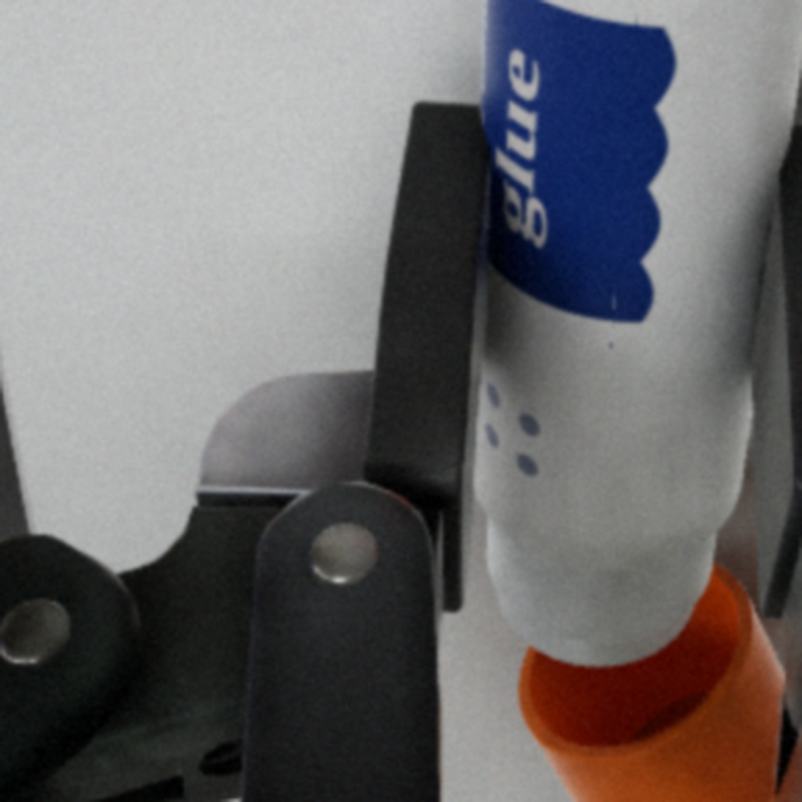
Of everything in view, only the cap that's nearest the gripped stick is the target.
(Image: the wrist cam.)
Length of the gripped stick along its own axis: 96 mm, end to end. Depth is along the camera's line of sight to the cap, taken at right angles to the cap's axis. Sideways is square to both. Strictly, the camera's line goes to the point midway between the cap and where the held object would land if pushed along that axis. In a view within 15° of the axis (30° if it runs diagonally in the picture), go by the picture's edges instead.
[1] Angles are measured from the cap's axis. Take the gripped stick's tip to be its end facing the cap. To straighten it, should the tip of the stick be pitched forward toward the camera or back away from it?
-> The tip should be pitched forward toward the camera.
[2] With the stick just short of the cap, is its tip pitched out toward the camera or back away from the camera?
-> Back away from the camera
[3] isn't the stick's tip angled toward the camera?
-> no
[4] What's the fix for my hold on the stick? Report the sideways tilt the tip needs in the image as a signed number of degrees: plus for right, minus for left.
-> 22°
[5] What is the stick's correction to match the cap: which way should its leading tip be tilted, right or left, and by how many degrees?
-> Right, 22 degrees
